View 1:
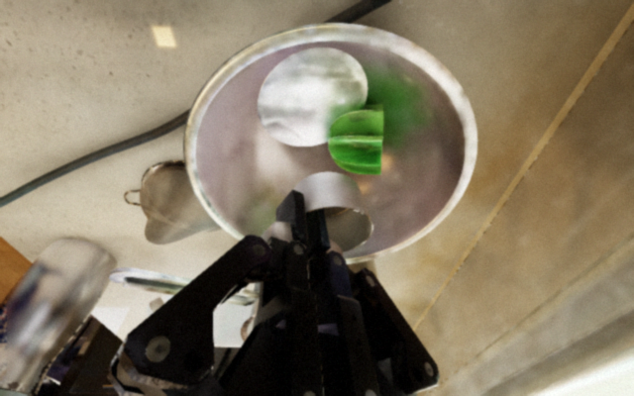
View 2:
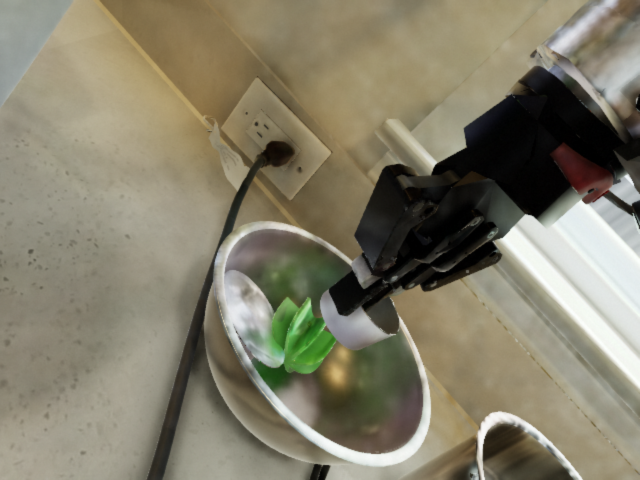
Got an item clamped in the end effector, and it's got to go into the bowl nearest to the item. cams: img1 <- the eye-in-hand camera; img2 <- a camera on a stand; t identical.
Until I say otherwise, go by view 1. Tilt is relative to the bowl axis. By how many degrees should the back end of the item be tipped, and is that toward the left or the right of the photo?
2°, toward the left.
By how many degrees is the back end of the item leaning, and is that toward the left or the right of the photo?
2°, toward the right.
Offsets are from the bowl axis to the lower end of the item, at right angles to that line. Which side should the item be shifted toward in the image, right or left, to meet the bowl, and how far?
Right, 2.3 mm
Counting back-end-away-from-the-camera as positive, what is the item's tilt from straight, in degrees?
7 degrees
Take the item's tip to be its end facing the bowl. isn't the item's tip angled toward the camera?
yes
